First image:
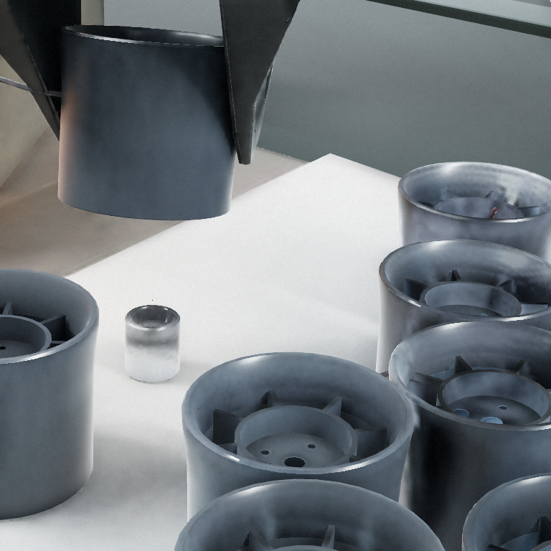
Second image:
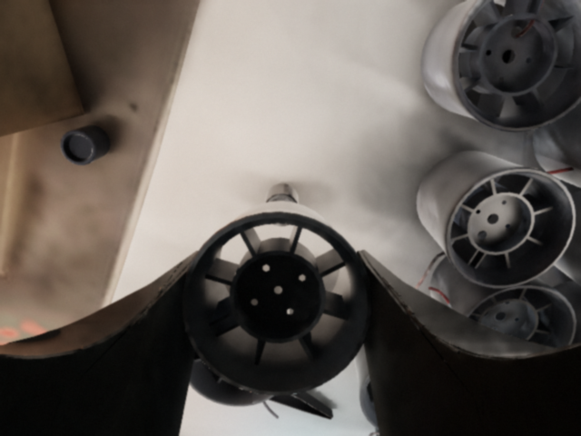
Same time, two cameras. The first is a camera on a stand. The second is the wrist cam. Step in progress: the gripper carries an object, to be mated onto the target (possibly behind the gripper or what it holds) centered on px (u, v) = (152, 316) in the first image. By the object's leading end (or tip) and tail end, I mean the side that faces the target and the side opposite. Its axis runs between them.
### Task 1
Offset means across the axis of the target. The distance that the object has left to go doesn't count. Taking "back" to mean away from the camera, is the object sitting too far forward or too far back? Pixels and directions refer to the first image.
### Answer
too far forward
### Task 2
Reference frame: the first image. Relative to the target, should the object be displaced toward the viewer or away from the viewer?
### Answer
Away from the viewer
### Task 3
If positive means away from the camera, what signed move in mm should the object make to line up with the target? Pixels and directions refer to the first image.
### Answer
+7.5 mm
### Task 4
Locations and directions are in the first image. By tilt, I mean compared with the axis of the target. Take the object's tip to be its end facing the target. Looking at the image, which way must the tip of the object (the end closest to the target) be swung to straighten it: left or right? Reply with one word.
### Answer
right
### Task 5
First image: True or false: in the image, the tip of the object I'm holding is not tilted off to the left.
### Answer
False
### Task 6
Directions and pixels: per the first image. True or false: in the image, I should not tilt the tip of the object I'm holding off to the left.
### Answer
True
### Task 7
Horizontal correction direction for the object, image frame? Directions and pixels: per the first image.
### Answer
right
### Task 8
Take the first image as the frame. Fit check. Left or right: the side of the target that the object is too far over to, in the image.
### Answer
Left
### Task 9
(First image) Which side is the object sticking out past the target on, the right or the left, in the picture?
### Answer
left
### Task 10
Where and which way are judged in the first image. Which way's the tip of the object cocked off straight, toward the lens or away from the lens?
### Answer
Toward
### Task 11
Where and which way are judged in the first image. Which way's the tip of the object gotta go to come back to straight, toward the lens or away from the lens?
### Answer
Away
